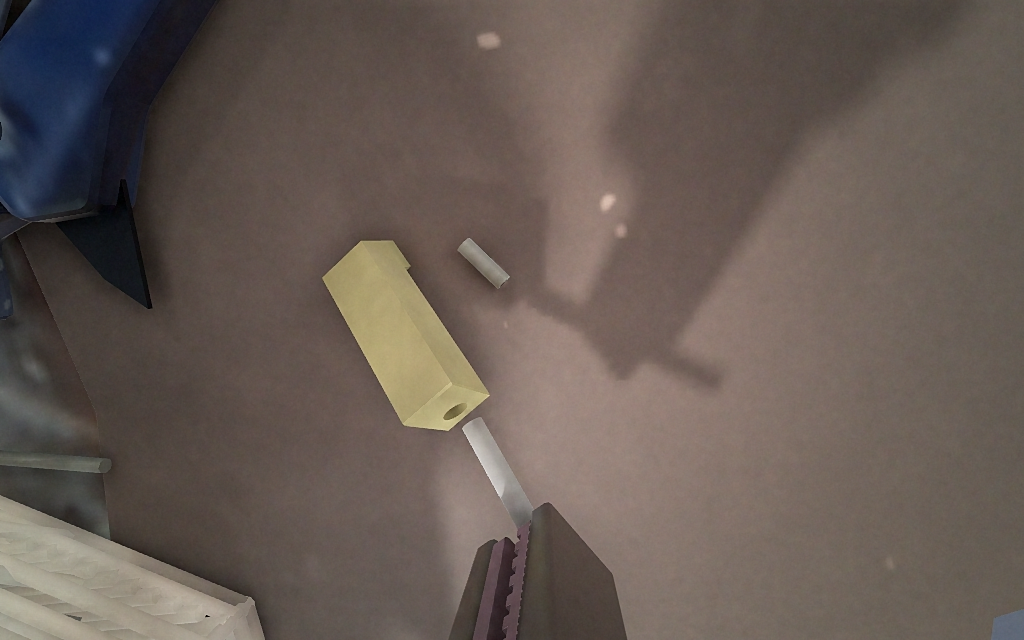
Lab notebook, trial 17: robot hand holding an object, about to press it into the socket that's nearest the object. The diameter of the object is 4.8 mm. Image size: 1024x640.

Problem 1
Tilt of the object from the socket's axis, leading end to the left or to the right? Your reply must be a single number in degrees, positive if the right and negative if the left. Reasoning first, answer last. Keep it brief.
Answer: Leading end at (471, 423)
20 mm back along its center line: (519, 507)
If it were straight, that would be at (523, 504)
The difference has a component of 5.0 px to the left
At about 5.07 px/mm, that's 5.0 / 5.07 = 1.0 mm
Its tail end leans asin(1.0 / 20) = 3° that way, so its leading end points to the right
Answer: +3
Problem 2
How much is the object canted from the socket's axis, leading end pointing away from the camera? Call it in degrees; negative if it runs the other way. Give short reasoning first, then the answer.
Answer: If it were straight, the object would be seen about 71° from end-on
It's seen about 77° from end-on
Its tail end leans 77 - 71 = 6° further from the camera, so its leading end points nearer to the camera
Answer: -6
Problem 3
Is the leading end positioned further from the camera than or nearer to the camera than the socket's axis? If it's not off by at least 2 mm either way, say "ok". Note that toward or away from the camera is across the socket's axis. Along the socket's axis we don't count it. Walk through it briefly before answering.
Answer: Leading end at (471, 423), socket at (455, 411)
Gap along the axis ≈ 2.5 mm
Pushed straight in, it lands at (466, 413)
Its miss has a component of 7.7 px further from the camera
Scale that way ≈ 1.65 px/mm
Offset = 7.7 / 1.65 = 4.7 mm
Answer: further
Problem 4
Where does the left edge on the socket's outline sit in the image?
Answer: (443, 419)
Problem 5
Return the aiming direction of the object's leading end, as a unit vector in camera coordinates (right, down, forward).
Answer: [-0.51, -0.78, 0.36]
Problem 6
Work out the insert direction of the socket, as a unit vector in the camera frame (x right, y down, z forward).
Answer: [-0.55, -0.71, 0.44]
